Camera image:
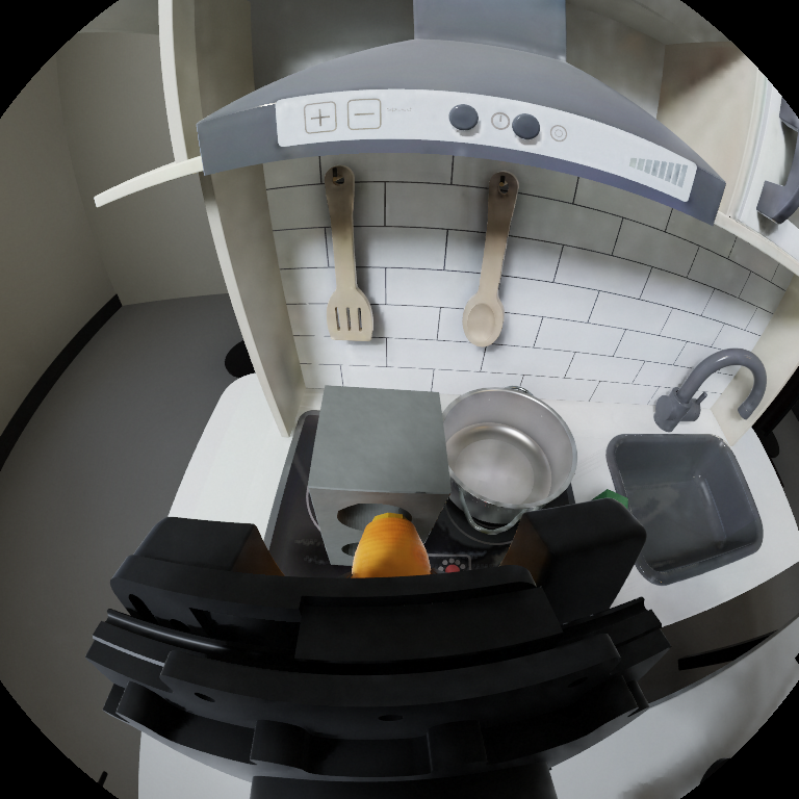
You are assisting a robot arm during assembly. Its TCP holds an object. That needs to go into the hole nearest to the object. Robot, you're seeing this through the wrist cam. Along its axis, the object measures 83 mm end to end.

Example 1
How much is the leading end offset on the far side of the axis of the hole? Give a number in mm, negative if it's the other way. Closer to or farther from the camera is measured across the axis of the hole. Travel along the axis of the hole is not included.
-1
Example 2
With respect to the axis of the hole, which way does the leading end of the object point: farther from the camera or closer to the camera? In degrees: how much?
farther, 8.2 deg
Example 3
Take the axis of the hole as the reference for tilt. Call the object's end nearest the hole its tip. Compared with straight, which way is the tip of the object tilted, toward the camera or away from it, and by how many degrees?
Away from the camera, 8.2°
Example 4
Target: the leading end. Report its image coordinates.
(389, 521)
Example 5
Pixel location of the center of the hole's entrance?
(374, 518)
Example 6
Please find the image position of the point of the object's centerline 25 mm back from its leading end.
(390, 566)
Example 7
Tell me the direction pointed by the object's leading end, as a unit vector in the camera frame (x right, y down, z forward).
[-0.04, -0.63, 0.78]
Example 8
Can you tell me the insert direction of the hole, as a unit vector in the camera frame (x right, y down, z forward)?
[-0.02, -0.73, 0.68]
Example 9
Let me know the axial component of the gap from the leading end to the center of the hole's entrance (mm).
2 mm
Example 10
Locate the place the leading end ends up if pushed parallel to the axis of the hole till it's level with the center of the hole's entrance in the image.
(389, 518)
